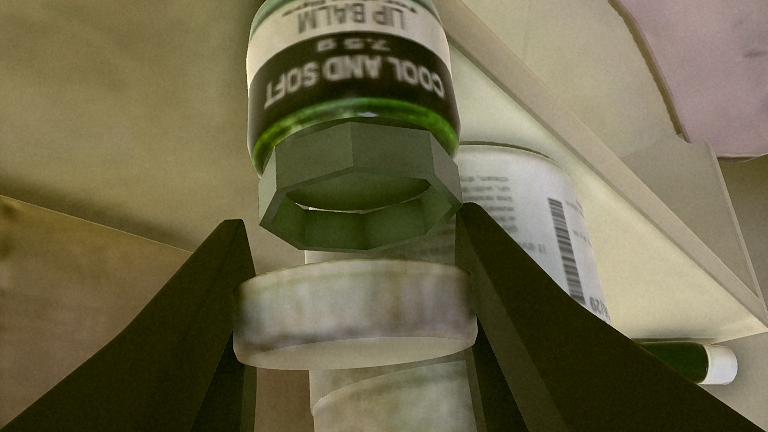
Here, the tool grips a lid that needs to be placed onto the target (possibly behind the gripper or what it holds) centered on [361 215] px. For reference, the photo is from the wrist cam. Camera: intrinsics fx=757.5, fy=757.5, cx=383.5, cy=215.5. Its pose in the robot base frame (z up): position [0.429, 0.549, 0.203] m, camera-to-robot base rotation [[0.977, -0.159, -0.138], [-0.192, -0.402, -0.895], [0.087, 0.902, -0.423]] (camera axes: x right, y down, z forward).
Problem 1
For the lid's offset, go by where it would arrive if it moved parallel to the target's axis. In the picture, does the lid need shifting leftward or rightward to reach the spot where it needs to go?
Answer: It needs shifting rightward.
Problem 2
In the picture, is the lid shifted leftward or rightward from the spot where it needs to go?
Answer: It's shifted leftward.
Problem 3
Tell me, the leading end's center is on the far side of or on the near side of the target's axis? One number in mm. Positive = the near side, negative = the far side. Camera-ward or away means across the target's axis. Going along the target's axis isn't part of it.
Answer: -5.7
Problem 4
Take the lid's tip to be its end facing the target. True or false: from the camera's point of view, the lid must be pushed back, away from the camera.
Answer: False
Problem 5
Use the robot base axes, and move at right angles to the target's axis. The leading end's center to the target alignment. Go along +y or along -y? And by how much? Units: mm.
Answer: +y, 5.2 mm
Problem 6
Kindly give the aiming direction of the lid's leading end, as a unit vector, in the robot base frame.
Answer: [0.04, 0.13, -0.99]
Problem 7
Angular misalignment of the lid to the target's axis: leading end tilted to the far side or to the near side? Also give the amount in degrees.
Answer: near side, 7 degrees
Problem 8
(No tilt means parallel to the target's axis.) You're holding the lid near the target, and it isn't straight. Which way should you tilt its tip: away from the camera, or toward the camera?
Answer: away
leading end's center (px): [352, 287]
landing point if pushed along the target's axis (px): [348, 233]
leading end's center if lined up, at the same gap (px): [365, 271]
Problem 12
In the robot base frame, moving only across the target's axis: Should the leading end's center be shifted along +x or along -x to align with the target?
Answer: +x
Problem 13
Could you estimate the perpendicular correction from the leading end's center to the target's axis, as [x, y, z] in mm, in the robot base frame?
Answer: [2.9, 5.2, 0.0]
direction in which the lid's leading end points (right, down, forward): [-0.08, -0.95, 0.30]
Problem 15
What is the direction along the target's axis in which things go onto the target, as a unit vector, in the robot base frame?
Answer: [0.00, 0.00, -1.00]
